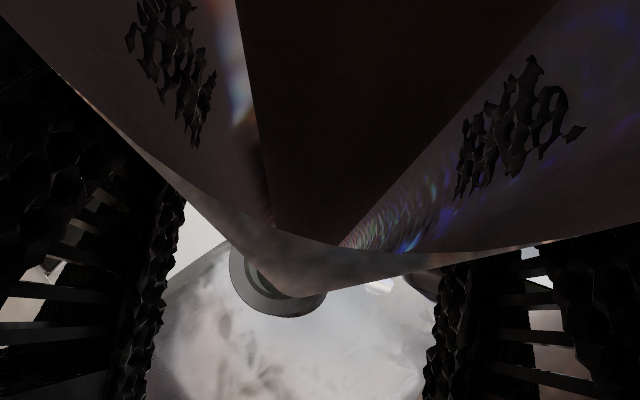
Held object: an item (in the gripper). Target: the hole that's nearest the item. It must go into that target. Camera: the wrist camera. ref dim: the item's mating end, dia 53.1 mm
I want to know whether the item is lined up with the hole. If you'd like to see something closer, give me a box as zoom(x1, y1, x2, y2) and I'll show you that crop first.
zoom(240, 160, 410, 330)
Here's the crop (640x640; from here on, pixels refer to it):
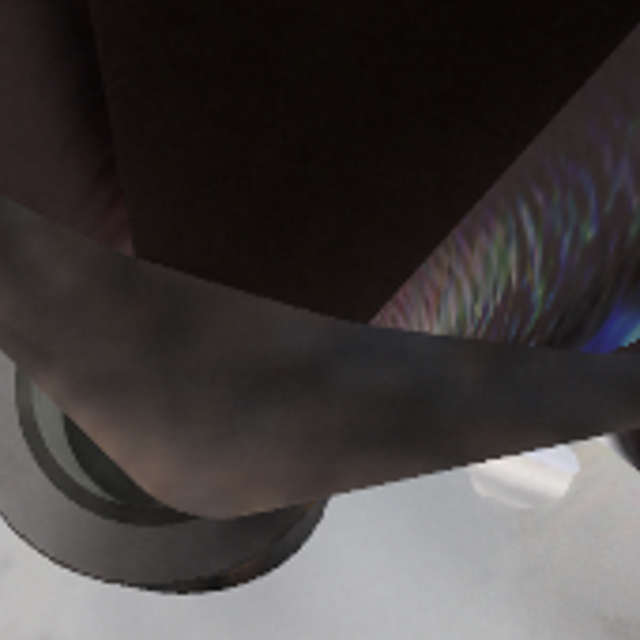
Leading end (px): [222, 391]
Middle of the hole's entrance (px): [156, 376]
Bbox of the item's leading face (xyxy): [102, 271, 341, 518]
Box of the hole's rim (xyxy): [32, 252, 281, 507]
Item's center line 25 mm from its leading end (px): [226, 378]
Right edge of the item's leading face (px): [343, 392]
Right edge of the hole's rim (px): [283, 375]
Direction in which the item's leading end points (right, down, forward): [-0.09, 0.29, 0.95]
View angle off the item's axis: 6 degrees

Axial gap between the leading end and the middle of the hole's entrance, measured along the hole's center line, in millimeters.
Can't tell exactly when looking along the axis: probably 0 to 10 mm. A look from the side would help.
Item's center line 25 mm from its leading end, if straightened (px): [213, 375]
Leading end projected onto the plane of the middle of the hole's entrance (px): [223, 393]
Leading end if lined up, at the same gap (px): [154, 374]

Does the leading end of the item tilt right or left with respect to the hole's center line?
Left

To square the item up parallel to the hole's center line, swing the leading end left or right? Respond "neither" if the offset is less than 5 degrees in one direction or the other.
Right

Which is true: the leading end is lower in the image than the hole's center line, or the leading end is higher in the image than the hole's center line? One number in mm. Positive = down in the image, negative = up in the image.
3.8

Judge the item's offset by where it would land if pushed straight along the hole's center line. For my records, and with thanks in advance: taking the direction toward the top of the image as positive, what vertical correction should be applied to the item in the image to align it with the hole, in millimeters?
+3.8 mm

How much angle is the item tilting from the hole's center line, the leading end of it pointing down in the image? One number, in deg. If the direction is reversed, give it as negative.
-2

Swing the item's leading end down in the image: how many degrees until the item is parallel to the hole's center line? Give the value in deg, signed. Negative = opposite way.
2
